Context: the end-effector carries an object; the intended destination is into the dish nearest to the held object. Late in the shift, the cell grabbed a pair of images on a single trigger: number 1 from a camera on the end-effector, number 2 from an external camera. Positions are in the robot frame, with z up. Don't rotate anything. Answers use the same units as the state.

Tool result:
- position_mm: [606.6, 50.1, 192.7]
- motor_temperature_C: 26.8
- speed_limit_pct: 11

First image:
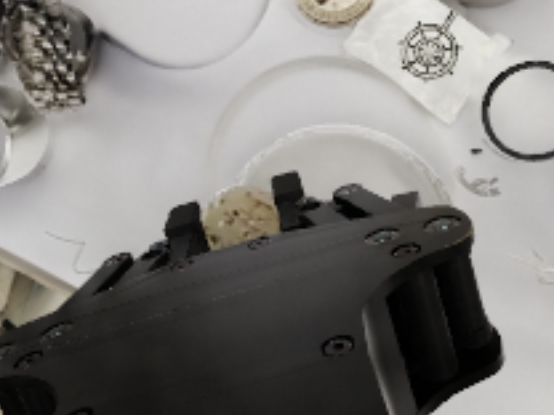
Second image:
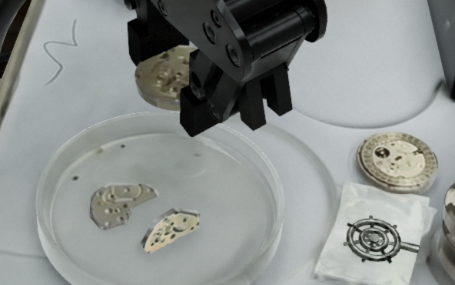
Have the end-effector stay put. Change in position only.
[0.0, 0.0, 0.0]

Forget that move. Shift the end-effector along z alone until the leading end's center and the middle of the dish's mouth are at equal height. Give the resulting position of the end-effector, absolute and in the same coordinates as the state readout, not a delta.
[606.6, 50.1, 167.8]
